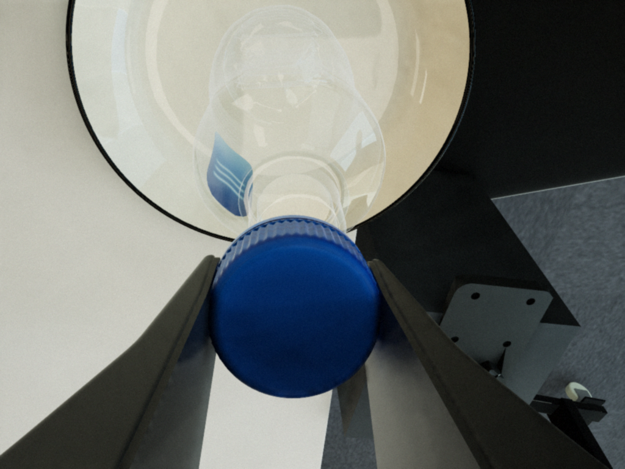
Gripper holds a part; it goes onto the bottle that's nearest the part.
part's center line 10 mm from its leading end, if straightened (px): [295, 325]
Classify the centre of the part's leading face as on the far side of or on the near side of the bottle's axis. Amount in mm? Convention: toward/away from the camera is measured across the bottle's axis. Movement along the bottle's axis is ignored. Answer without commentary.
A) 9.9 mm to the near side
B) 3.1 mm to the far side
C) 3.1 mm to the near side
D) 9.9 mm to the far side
A
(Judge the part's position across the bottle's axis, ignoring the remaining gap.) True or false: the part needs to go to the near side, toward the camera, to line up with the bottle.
False
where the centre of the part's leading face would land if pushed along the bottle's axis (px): [285, 203]
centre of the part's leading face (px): [292, 290]
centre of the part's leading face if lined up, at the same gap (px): [307, 324]
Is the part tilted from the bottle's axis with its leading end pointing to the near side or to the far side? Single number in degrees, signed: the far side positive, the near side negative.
21
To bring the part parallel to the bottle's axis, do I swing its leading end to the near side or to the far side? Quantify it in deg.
21° to the near side
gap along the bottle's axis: 34.9 mm
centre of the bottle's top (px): [297, 233]
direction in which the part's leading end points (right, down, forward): [-0.07, -0.24, 0.97]
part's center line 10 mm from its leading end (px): [294, 309]
